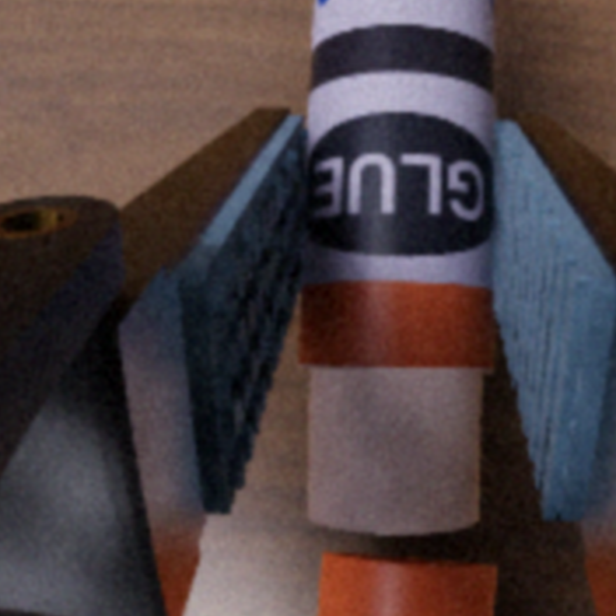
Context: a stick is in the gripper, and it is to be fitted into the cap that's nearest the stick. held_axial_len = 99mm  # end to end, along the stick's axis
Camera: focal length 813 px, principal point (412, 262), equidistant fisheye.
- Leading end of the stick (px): (393, 517)
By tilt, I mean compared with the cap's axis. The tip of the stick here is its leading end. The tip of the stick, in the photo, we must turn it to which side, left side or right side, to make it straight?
left
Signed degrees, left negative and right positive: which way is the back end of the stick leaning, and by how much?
-4.0°
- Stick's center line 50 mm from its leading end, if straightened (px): (424, 176)
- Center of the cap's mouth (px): (410, 560)
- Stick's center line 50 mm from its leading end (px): (400, 151)
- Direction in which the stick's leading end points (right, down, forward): [-0.02, 0.99, -0.13]
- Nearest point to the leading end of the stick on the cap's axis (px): (413, 520)
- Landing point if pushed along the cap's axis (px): (389, 561)
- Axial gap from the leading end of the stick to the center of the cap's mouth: 6 mm
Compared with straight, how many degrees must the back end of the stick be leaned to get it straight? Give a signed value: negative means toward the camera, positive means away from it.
+11.5°
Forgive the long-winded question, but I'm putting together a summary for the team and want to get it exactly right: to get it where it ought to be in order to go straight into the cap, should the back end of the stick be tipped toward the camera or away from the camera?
Away
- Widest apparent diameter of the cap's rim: 156 px
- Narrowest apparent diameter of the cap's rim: 5 px
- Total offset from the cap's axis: 13 mm
